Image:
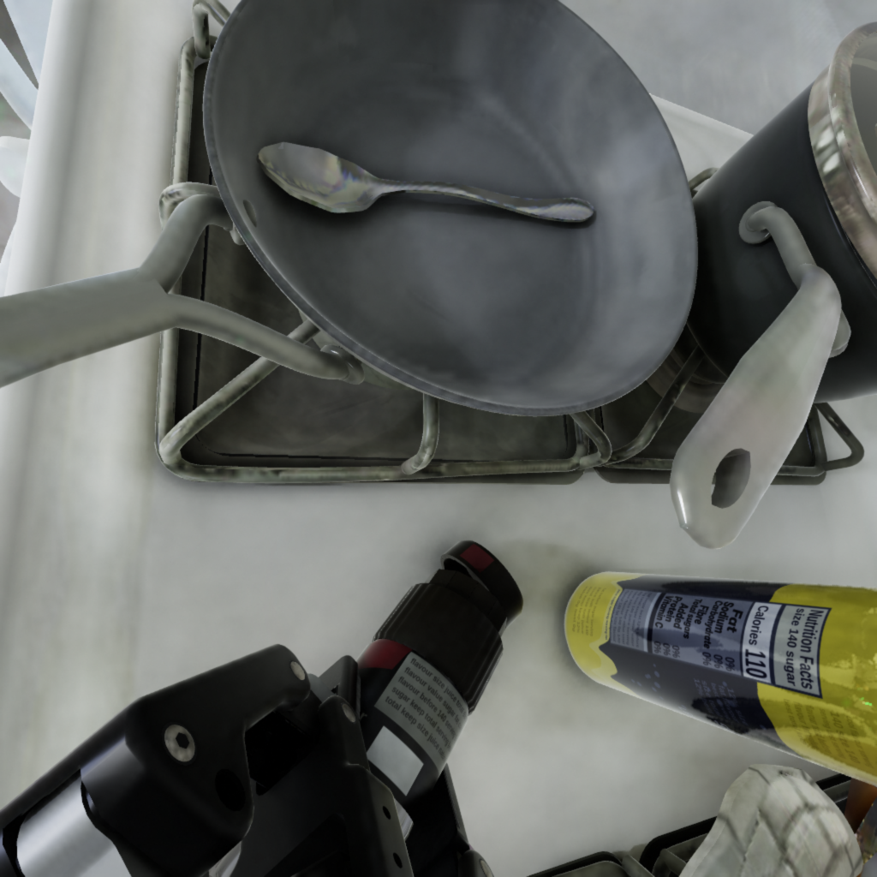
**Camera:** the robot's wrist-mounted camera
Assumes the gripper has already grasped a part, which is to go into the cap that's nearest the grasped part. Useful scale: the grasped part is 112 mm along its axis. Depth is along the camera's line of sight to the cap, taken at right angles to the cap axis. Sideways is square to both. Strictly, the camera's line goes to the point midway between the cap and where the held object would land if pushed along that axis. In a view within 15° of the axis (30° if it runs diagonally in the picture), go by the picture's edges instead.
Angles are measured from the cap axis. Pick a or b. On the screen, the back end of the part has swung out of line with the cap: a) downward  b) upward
a
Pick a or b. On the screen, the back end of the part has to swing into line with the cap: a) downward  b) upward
b
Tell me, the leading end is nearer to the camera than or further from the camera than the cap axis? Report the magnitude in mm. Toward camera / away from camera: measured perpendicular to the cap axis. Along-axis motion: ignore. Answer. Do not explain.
Nearer, 19.7 mm
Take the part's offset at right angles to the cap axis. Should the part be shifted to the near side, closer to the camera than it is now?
No
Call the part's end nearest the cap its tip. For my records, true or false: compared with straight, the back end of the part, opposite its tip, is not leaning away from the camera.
True
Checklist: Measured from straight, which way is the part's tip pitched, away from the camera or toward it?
The tip is pitched 13° away from the camera.
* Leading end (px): (466, 601)
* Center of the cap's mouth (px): (471, 592)
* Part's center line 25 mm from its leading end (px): (433, 654)
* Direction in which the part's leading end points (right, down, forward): [0.52, -0.55, 0.65]
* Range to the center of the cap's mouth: 22.4 cm
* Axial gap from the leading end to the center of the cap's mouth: 9.9 mm
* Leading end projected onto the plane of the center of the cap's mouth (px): (484, 585)
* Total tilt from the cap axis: 18 deg
